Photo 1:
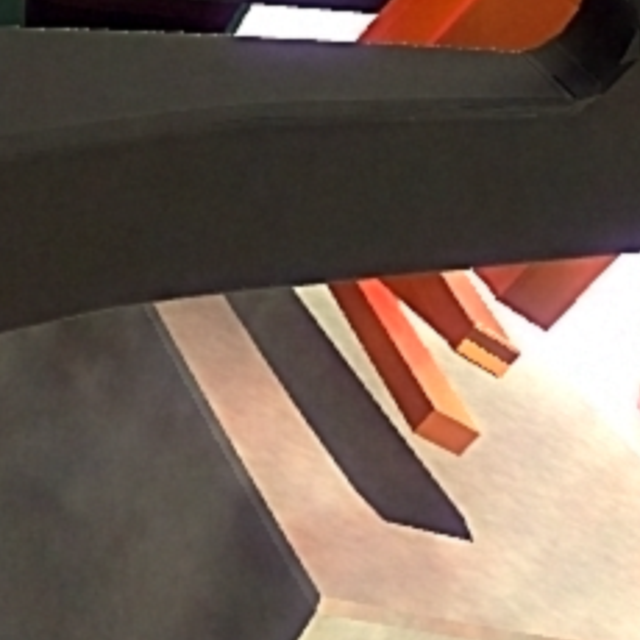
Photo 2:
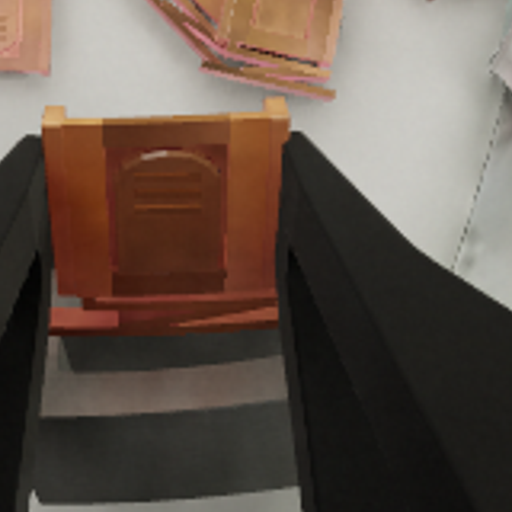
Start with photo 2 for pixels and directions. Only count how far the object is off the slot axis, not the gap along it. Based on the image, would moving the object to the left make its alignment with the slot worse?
Yes
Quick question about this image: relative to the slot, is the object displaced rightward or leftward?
It's displaced leftward.
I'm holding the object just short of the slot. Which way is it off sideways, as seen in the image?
Left.
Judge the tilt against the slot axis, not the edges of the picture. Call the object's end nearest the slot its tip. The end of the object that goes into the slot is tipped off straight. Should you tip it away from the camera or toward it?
away
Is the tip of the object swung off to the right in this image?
No.
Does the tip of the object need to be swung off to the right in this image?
Yes.
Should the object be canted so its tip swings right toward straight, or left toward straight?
Right
